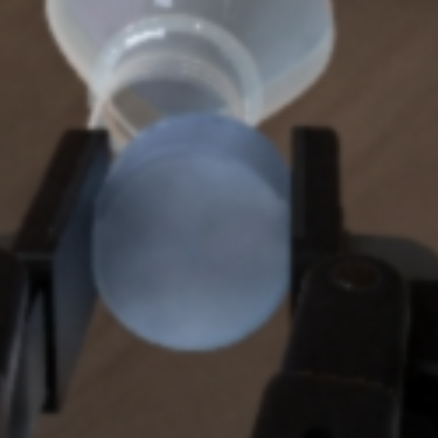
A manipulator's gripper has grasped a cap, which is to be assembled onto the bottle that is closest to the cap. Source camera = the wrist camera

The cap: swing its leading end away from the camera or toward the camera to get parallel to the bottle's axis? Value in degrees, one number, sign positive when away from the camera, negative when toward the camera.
-14
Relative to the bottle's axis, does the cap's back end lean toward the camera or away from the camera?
Toward
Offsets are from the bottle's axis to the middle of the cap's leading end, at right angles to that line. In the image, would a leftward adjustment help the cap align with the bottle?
Yes
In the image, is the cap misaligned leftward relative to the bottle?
No
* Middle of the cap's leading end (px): [200, 208]
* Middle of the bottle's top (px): [165, 143]
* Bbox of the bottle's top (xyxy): [87, 72, 243, 212]
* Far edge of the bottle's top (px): [154, 211]
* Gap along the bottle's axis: 14.3 mm
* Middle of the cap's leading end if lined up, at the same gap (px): [155, 192]
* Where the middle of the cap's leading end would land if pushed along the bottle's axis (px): [207, 158]
